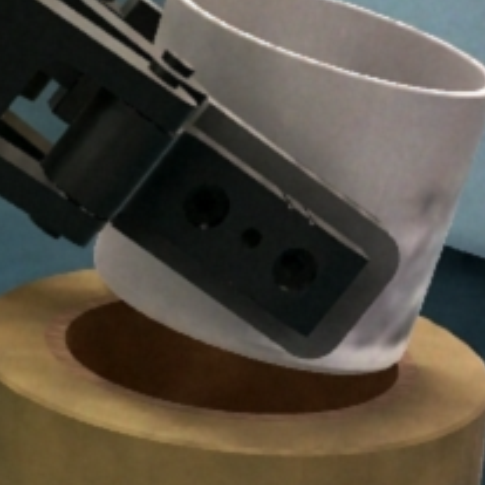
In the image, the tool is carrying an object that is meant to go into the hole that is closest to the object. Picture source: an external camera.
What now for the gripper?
Swing the object's tail end 11.0 degrees to the left and 3.6 degrees toward the viewer, pivoting on its lower end. Shift the object 1 mm to the left and 5 mm away from the viewer. Then push it straight in.
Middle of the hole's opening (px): (231,352)
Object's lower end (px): (245,314)
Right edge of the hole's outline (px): (398,371)
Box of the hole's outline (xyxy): [64, 294, 398, 414]
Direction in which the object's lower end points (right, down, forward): [-0.29, 0.92, 0.25]
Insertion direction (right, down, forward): [-0.10, 0.94, 0.32]
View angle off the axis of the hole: 70.1 degrees
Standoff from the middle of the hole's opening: 8 mm
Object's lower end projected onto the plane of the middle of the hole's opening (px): (239,364)
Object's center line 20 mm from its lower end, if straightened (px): (259,186)
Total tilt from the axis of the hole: 11.6 degrees
